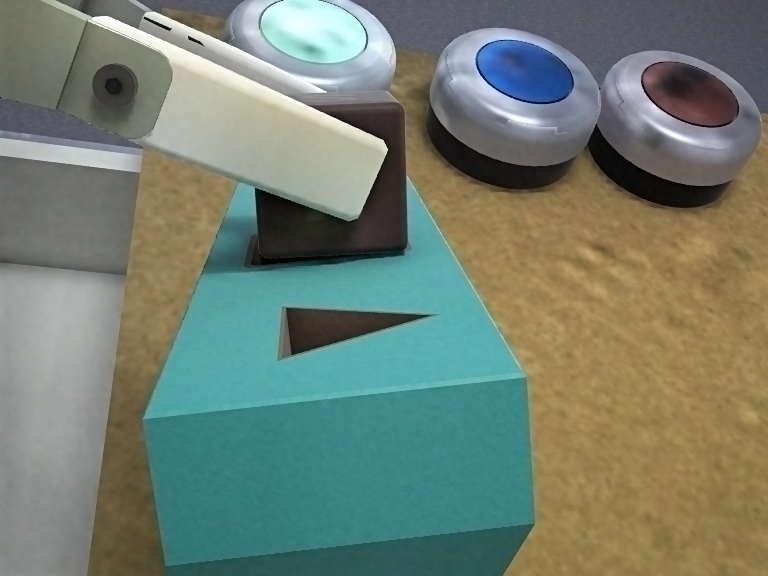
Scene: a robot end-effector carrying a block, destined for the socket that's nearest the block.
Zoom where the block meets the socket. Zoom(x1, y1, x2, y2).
zoom(180, 30, 500, 350)
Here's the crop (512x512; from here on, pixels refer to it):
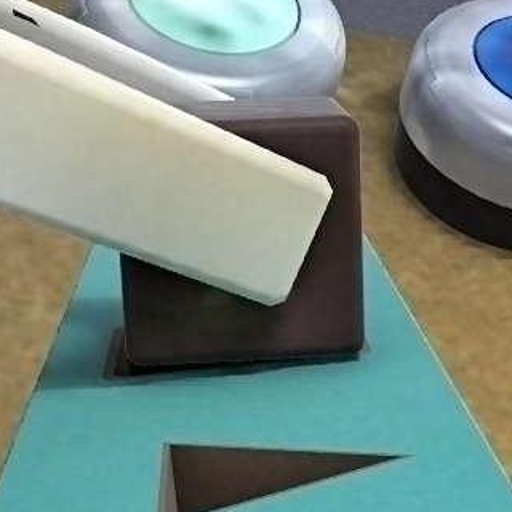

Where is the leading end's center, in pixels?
[242, 337]

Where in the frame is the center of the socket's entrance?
[235, 339]

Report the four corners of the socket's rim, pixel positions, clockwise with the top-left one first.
[123, 327], [341, 304], [360, 352], [112, 378]

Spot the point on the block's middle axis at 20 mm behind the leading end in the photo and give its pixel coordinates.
[236, 195]

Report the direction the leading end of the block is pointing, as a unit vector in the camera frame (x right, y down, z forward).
[0.03, 0.96, 0.27]

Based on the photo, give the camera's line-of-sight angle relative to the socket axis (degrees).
77.8

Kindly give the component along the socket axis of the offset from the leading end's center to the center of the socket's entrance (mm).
1.6

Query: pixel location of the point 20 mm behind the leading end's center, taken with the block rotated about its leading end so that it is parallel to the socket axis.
[227, 196]

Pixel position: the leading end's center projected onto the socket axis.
[233, 328]

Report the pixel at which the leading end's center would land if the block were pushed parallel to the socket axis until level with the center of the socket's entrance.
[243, 348]

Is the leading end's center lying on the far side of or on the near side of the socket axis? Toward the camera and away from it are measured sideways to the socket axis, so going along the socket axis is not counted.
Near side

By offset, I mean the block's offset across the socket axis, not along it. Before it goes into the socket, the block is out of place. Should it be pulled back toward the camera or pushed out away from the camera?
Pushed out

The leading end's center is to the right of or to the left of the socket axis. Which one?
Right

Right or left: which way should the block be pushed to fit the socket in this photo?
It should be pushed to the left.

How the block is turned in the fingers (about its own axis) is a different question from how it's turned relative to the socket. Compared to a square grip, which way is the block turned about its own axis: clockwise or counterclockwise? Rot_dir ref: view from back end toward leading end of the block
Counterclockwise

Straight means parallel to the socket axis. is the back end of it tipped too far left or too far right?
right

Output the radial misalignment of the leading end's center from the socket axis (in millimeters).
7.0
